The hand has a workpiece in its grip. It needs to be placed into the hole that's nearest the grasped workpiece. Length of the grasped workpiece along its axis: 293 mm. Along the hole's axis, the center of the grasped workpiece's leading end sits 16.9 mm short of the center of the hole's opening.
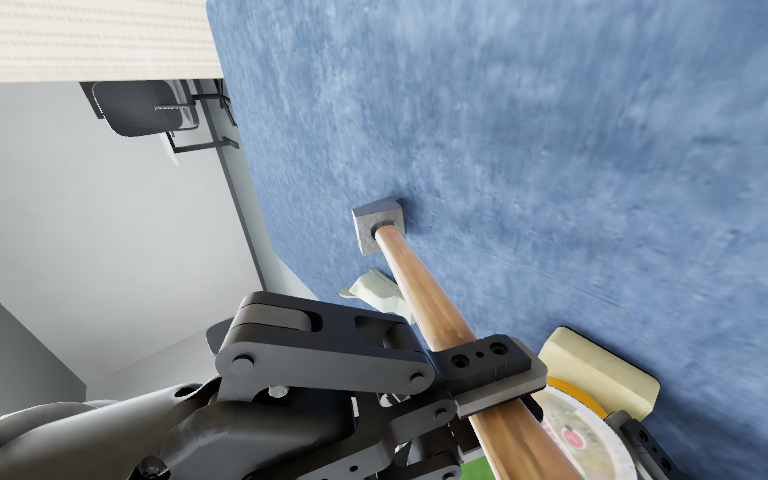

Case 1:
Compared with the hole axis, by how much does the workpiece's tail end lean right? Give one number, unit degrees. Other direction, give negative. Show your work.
Leading end at (386, 233)
50 mm back along its center line: (397, 251)
If it were straight, that would be at (398, 251)
The difference has a component of 1.9 px left
At about 1.04 px/mm, that's 1.9 / 1.04 = 1.8 mm
Its tail end leans asin(1.8 / 50) = 2° that way, so its leading end points right
So: -2

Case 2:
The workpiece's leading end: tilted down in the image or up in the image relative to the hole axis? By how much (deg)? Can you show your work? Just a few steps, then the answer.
Leading end at (386, 233)
50 mm back along its center line: (397, 251)
If it were straight, that would be at (398, 251)
The difference has a component of 0.9 px up in the image
At about 0.98 px/mm, that's 0.9 / 0.98 = 0.9 mm
Its tail end leans asin(0.9 / 50) = 1° that way, so its leading end points down in the image
So: 1° down
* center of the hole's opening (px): (384, 230)
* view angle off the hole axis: 23°
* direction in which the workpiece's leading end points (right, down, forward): [-0.18, -0.34, 0.92]
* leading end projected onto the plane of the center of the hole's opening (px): (383, 229)
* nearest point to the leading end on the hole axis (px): (387, 235)
